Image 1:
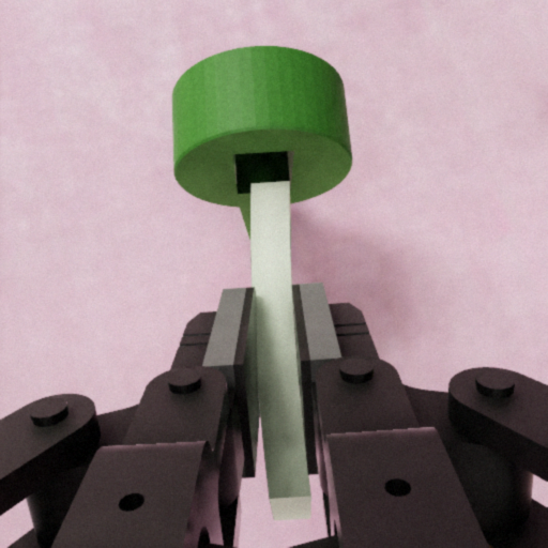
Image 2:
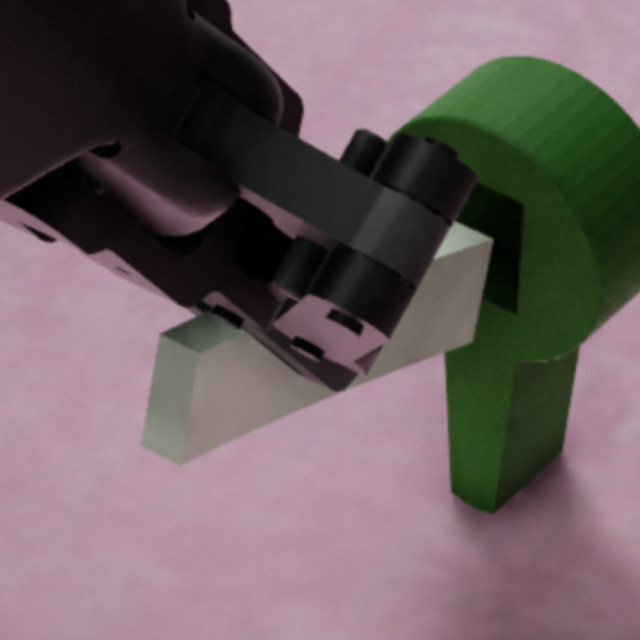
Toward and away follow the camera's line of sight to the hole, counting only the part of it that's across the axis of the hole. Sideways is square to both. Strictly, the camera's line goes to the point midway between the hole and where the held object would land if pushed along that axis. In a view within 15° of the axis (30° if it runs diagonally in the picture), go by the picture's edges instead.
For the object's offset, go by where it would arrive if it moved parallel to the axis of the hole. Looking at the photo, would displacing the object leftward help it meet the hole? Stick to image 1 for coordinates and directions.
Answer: Yes
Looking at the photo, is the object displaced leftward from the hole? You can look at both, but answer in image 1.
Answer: No
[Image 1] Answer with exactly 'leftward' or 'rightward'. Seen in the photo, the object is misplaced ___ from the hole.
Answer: rightward
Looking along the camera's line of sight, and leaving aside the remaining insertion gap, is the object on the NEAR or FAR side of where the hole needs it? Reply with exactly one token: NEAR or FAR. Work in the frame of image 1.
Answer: FAR
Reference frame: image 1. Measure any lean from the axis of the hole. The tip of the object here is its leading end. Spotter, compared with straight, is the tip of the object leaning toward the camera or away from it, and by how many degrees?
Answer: Away from the camera, 18°
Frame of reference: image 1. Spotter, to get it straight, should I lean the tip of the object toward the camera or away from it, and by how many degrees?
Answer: Toward the camera, 18°
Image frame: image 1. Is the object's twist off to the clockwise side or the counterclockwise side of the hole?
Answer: counterclockwise
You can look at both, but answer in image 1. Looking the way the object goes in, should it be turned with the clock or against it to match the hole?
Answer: With it
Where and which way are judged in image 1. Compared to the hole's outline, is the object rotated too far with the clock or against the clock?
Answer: against
